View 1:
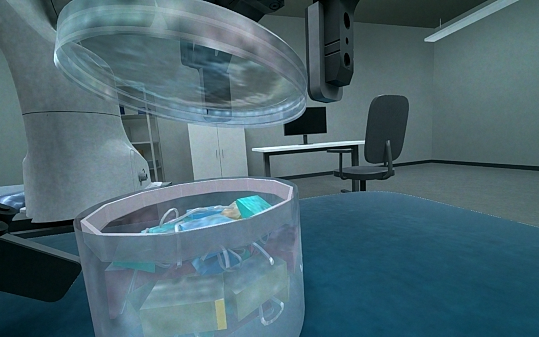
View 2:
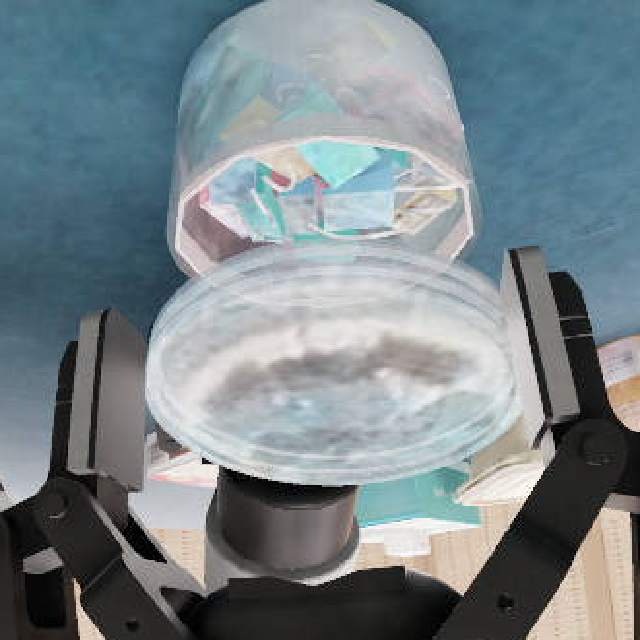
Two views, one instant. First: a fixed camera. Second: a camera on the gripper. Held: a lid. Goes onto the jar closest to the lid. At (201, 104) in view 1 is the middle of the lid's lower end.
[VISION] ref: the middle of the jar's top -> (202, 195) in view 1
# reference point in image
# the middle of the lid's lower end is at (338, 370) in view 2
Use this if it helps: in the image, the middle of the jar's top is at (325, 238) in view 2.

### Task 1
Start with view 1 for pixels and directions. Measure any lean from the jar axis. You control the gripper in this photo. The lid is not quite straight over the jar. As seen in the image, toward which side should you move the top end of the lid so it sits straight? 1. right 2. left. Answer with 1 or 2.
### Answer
2
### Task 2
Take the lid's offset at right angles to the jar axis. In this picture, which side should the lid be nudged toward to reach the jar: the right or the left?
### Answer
It should be nudged toward the left.
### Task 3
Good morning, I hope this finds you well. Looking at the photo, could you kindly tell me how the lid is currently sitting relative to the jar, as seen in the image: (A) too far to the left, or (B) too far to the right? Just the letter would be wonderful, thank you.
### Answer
B
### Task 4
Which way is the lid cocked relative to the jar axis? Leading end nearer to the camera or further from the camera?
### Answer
nearer
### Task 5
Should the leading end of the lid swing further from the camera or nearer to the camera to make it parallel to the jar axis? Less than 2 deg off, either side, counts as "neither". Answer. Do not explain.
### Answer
further
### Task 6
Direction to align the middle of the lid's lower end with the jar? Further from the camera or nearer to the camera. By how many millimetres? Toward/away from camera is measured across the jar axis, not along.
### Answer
0.3 mm nearer
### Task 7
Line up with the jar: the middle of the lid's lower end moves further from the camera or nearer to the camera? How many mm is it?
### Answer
0.3 mm nearer
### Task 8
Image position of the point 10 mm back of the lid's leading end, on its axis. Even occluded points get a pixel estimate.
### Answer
(203, 84)
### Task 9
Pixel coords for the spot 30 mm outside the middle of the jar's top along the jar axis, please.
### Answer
(195, 136)
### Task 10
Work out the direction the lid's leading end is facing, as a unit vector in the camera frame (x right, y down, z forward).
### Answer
[-0.07, 1.00, -0.03]
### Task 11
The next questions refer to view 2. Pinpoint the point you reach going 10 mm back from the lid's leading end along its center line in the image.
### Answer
(338, 402)
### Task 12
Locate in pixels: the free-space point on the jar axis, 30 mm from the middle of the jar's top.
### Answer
(330, 326)
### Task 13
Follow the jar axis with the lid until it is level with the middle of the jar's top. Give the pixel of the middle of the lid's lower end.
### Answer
(328, 231)
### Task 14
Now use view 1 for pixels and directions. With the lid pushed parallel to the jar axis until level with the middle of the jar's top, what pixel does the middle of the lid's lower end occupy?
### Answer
(211, 194)
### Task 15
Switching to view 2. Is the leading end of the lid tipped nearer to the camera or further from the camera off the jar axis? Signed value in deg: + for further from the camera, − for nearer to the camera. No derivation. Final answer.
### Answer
12
